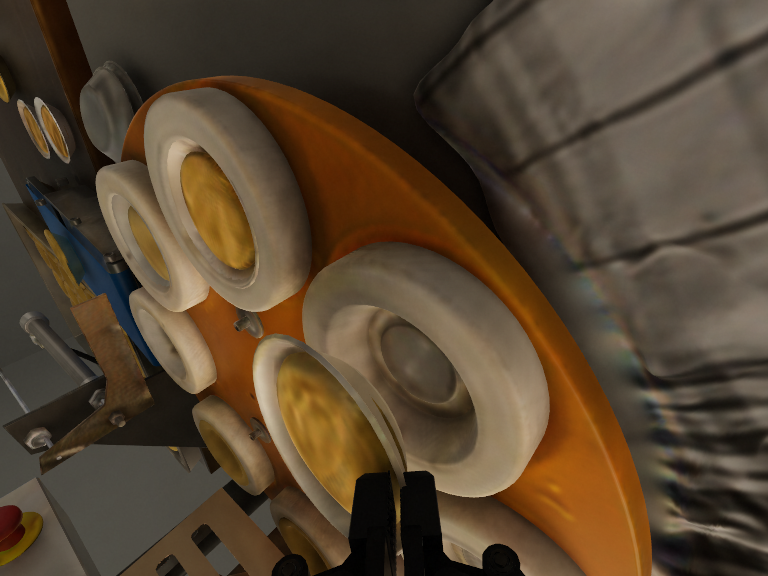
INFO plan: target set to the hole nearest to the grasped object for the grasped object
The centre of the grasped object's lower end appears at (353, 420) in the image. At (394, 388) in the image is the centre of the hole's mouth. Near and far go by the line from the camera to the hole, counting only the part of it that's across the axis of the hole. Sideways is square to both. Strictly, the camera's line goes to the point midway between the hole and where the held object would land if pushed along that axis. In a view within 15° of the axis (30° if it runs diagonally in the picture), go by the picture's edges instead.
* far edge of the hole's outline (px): (362, 416)
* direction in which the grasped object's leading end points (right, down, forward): [0.69, -0.35, 0.63]
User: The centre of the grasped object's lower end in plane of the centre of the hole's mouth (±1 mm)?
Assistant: no
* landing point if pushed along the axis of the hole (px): (398, 379)
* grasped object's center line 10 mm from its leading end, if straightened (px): (332, 439)
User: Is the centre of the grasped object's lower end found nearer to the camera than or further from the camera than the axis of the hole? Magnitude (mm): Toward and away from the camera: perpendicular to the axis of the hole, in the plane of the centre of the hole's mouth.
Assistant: nearer, 6.3 mm
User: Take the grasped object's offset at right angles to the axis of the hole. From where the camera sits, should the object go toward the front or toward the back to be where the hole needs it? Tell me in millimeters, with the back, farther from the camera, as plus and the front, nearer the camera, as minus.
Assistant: +6.3 mm
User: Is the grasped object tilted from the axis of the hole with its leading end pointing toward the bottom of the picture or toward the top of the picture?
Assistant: down
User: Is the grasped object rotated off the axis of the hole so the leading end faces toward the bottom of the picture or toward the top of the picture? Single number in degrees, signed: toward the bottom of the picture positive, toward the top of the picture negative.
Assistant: 5
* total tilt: 5 degrees
